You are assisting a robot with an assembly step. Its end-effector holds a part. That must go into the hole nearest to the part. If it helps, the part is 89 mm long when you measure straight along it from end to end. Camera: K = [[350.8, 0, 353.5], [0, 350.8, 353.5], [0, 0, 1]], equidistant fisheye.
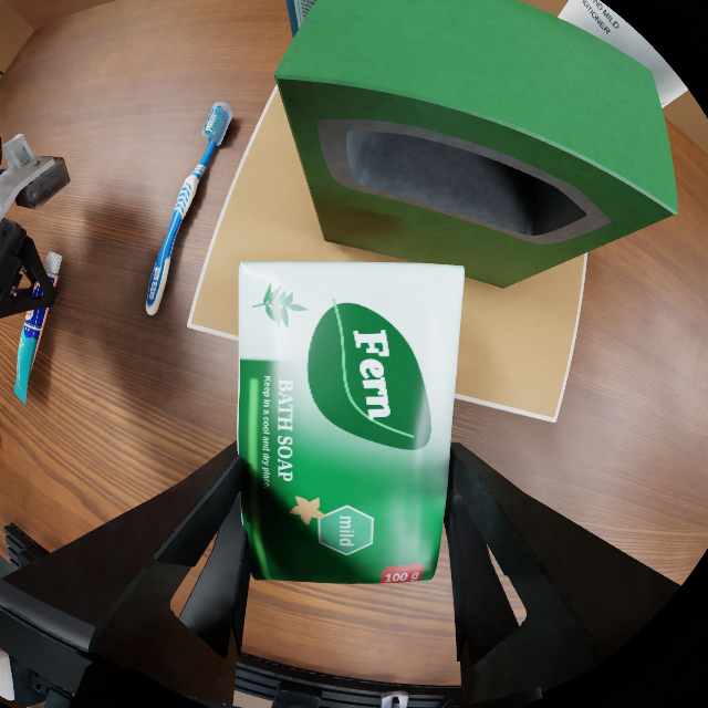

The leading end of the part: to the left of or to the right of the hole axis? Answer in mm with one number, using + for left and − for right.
+23
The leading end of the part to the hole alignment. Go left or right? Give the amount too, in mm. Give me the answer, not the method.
23 mm right
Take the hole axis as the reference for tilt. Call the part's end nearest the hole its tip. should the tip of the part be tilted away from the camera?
yes
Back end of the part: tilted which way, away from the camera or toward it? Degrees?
Away from the camera, 2°
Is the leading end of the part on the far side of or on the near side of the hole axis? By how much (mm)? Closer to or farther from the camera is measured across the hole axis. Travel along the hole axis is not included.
17 mm to the far side
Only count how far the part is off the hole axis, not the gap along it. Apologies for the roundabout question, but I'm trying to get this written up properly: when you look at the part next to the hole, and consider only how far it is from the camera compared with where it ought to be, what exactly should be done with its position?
Move it closer to the camera
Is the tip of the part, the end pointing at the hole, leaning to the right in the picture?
No
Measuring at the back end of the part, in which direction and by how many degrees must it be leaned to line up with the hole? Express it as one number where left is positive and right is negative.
+13°
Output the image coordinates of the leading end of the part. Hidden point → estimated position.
(353, 265)
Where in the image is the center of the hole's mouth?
(465, 187)
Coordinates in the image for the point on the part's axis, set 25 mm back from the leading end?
(351, 360)
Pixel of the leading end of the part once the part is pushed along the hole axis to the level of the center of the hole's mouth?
(371, 195)
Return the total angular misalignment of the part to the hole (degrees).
13
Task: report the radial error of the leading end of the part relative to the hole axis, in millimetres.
28
